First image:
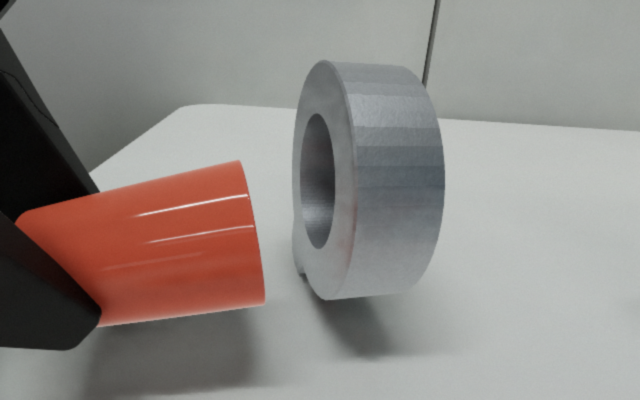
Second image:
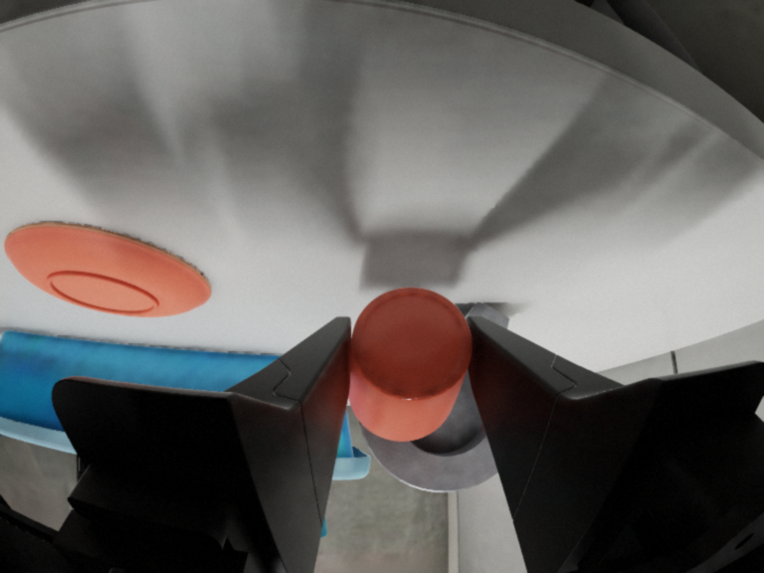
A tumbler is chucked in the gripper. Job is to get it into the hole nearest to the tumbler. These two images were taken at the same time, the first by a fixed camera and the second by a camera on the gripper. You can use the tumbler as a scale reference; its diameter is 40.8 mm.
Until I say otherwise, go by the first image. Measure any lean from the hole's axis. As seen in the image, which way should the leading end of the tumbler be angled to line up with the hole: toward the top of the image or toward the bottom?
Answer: bottom
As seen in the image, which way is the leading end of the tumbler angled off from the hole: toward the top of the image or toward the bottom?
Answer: top
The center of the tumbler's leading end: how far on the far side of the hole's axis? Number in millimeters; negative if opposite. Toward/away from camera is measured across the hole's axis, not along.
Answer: -17
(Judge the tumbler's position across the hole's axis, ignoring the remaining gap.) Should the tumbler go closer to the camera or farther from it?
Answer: Farther
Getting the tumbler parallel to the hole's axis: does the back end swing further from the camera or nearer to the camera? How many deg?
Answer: nearer, 2°
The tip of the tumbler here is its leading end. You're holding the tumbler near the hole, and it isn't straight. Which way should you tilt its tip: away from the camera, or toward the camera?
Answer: away
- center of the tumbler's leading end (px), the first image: (251, 231)
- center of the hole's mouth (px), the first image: (314, 181)
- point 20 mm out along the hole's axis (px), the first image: (255, 182)
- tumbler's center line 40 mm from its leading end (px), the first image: (96, 260)
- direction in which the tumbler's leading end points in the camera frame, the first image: [0.96, -0.17, 0.24]
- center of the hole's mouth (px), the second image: (447, 405)
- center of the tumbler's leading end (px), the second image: (402, 388)
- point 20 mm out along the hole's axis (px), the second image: (457, 403)
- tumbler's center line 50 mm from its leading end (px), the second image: (411, 344)
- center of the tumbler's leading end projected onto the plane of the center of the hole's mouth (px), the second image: (397, 392)
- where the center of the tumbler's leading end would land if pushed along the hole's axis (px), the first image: (331, 227)
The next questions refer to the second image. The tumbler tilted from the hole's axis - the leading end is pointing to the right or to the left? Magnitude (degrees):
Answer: right, 2°
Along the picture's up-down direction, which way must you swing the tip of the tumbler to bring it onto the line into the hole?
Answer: Upward
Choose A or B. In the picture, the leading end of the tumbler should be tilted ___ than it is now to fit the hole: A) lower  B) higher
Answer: B
